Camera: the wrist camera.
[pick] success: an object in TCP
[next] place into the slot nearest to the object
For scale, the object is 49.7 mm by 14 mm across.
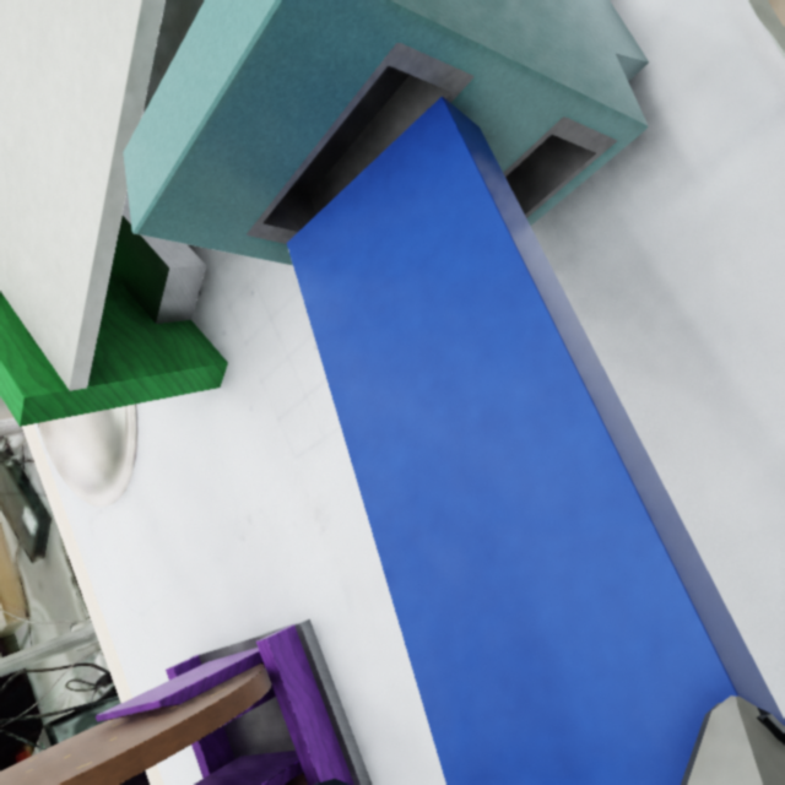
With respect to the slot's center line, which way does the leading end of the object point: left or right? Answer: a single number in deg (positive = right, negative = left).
-5

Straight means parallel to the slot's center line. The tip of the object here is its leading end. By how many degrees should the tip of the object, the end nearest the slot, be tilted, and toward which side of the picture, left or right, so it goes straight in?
5° to the right

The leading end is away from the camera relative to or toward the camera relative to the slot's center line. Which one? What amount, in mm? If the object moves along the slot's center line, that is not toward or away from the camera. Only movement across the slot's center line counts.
Away, 4.2 mm

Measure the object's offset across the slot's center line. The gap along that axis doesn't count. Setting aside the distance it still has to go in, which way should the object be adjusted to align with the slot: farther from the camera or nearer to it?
Nearer

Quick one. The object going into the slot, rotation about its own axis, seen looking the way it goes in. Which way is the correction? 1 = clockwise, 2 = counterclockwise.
2

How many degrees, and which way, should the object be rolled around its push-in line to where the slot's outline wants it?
13° counterclockwise.

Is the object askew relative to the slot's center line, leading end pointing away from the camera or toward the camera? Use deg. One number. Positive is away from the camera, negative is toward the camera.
7

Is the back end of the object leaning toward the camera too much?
Yes

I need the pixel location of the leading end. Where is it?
x=379, y=186

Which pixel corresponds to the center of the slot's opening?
x=350, y=162

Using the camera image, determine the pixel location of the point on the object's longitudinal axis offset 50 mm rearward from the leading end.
x=448, y=363

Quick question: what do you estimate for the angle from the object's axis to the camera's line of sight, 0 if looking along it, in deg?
46°

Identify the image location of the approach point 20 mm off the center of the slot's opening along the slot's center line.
x=369, y=234

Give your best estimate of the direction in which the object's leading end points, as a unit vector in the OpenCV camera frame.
[-0.28, -0.82, 0.50]

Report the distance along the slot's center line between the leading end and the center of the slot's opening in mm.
5.3 mm

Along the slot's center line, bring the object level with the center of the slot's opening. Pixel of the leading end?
x=374, y=168
